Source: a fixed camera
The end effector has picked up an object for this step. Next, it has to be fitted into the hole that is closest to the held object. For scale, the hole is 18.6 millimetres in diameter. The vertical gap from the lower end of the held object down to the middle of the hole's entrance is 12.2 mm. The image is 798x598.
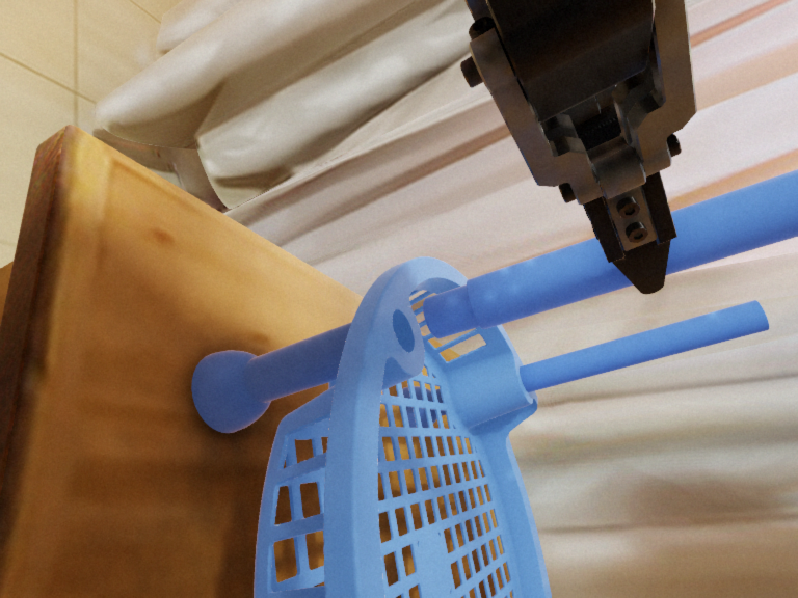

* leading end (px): [430, 318]
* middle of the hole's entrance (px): [403, 330]
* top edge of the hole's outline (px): [396, 309]
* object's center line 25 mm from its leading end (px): [487, 300]
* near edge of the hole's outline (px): [395, 333]
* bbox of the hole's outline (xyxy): [392, 309, 414, 352]
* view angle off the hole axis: 67 deg
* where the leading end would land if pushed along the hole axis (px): [405, 327]

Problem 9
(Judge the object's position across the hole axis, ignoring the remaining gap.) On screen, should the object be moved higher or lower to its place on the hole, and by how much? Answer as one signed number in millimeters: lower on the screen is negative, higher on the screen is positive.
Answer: -1.1 mm

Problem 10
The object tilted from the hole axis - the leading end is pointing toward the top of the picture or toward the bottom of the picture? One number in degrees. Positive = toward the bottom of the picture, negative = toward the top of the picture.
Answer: -1

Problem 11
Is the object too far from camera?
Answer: Yes

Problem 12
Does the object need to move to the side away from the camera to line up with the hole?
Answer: No
